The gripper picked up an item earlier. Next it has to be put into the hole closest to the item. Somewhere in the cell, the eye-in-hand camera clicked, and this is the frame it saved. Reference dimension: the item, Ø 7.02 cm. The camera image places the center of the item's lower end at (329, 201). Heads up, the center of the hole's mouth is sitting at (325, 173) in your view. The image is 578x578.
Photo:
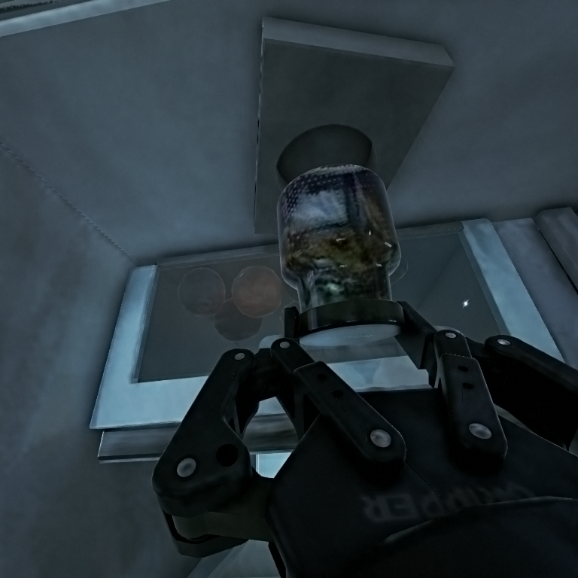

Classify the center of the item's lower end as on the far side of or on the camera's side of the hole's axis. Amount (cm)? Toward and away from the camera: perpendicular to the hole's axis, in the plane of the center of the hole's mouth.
Camera's side, 0.46 cm
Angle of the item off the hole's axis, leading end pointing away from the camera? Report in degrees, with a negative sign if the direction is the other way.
-7
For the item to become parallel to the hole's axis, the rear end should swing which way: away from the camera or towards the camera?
Towards
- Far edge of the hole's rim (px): (331, 208)
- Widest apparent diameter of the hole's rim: 104 px
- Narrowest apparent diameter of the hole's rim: 82 px
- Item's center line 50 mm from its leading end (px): (339, 270)
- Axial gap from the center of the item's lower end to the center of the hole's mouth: 3.18 cm
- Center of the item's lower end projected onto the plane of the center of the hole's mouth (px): (324, 168)
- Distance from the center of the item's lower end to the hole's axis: 0.46 cm
